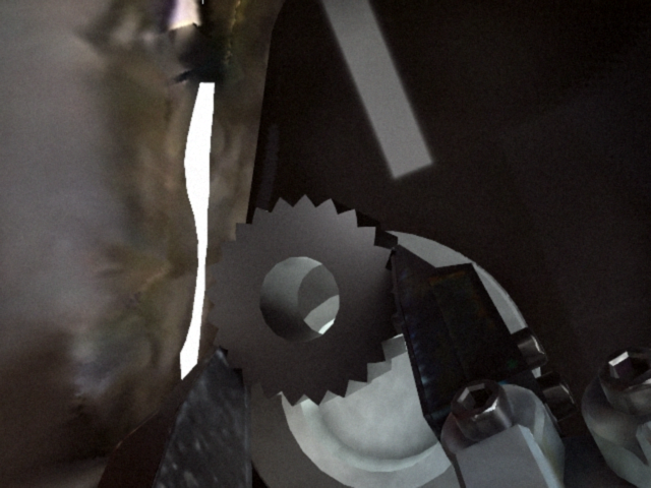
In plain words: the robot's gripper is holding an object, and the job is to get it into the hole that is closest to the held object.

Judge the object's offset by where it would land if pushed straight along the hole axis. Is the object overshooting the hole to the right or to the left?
left
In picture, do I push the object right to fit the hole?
Yes
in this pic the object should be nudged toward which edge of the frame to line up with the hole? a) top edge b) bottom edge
b
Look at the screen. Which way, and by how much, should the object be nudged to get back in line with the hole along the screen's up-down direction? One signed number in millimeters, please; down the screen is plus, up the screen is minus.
+24.5 mm
